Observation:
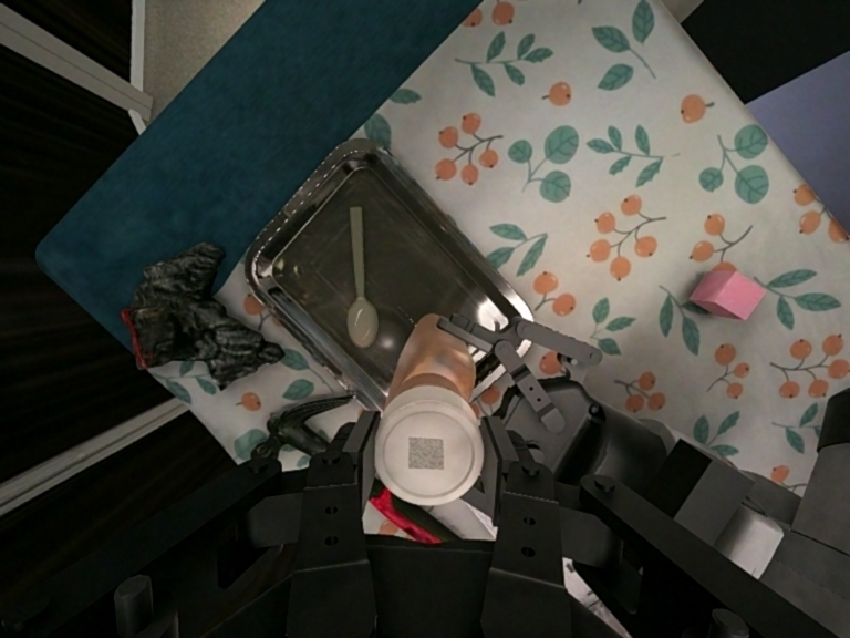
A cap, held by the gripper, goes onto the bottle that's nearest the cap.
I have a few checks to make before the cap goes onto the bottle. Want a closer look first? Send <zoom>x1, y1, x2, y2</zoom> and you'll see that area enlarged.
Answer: <zoom>340, 330, 540, 530</zoom>
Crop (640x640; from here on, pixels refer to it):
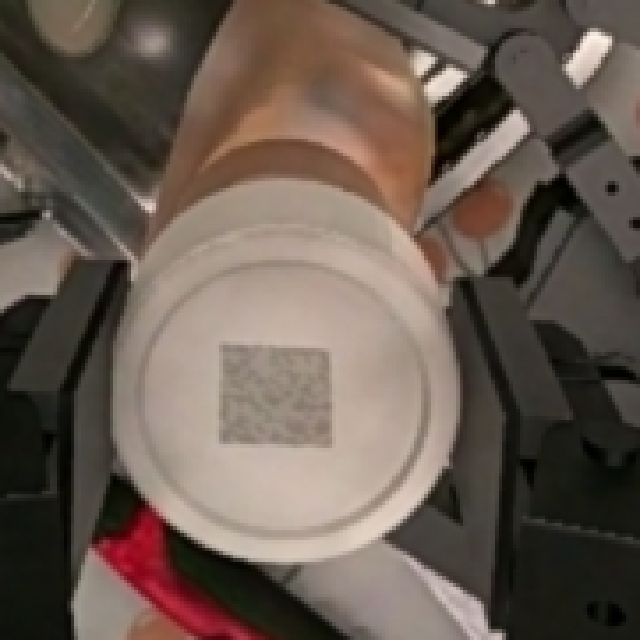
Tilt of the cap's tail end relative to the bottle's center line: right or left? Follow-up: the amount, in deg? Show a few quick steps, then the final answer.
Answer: Leading end at (284, 334)
10 mm back along its center line: (283, 370)
If it were straight, that would be at (284, 370)
The difference has a component of 1.0 px left
At about 8.33 px/mm, that's 1.0 / 8.33 = 0.1 mm
Its tail end leans asin(0.1 / 10) = 1° that way, so its leading end points right
So: left, 1 deg
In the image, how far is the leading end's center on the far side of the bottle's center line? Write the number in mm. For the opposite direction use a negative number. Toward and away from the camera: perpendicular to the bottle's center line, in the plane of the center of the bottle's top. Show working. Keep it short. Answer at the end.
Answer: Leading end at (284, 334), bottle at (283, 296)
Gap along the axis ≈ 20.0 mm
Pushed straight on, it lands at (283, 275)
Its miss has a component of 21.2 px to the near side
Scale that way ≈ 6.68 px/mm
Offset = 21.2 / 6.68 = 3.2 mm
So: -3.2
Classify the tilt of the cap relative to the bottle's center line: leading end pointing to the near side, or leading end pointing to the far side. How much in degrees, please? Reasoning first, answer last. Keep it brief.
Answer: If it were straight, the cap would be seen about 24° from end-on
It's seen about 24° from end-on
Its tail end leans 24 - 24 = 0°
So: 0 deg
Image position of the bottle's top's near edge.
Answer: (282, 171)
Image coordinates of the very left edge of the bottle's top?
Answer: (155, 297)
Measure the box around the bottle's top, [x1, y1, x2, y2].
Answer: [158, 172, 411, 416]
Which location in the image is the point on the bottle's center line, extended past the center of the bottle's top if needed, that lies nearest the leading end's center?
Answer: (284, 358)
